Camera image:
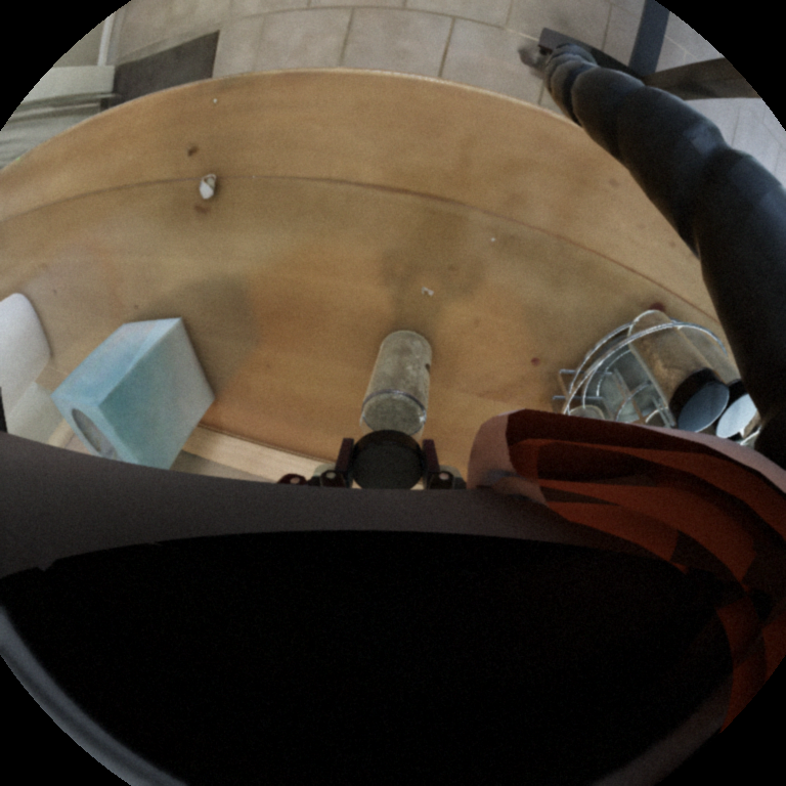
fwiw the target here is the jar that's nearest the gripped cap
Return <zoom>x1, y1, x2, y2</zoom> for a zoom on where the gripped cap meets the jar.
<zoom>300, 380, 450, 530</zoom>
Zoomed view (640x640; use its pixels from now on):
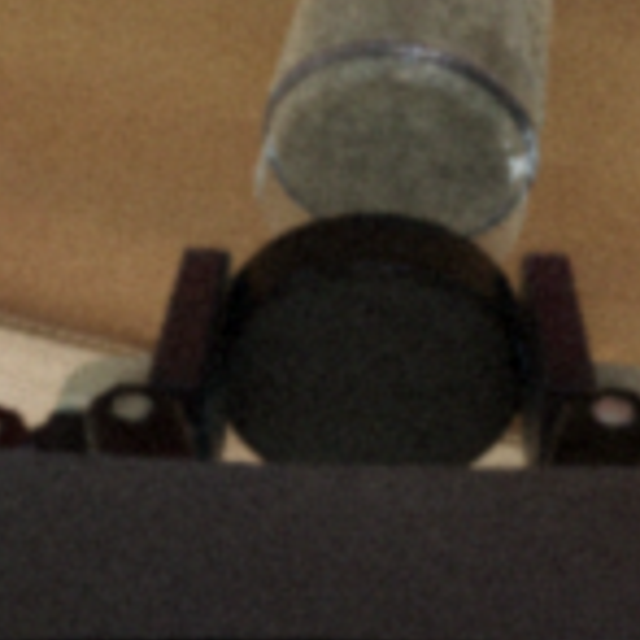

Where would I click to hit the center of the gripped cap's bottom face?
(370, 332)

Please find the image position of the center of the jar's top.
(387, 206)

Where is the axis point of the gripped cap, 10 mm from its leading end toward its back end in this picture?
(370, 377)

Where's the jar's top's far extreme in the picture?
(371, 290)

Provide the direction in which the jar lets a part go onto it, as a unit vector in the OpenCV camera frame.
[0.14, -0.65, 0.75]

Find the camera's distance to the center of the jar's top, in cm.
20.5 cm

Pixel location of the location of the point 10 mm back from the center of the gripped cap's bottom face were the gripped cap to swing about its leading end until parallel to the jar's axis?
(359, 386)

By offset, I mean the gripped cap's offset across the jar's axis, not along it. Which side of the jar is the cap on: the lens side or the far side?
the far side

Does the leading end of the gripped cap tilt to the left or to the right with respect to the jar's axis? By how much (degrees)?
Left, 8°

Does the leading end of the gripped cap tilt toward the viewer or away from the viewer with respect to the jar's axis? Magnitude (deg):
Away, 13°

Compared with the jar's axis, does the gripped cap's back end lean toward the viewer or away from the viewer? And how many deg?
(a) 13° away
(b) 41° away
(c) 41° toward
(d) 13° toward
d

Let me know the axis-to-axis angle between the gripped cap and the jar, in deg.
15°
